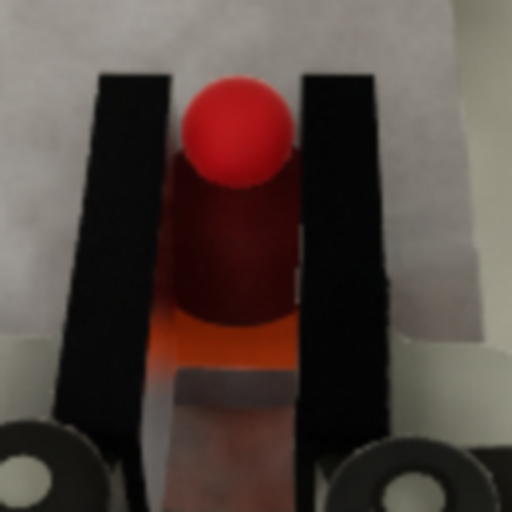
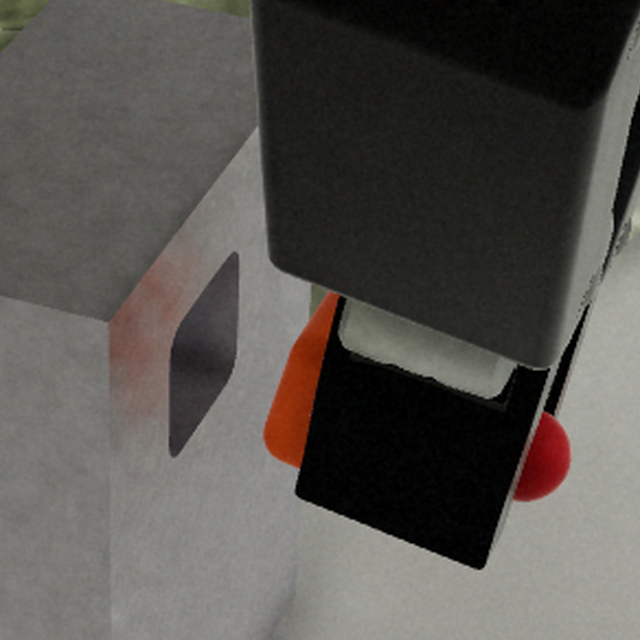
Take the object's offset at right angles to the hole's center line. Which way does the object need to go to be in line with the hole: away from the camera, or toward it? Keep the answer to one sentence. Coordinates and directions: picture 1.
It needs to go away from the camera.
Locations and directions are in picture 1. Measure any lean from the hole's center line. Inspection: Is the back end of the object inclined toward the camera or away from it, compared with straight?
The back end is inclined 13° away from the camera.
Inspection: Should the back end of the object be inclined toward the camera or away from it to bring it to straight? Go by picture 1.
The back end should be inclined 13° toward the camera.
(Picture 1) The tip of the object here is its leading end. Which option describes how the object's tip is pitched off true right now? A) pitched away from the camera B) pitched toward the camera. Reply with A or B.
B
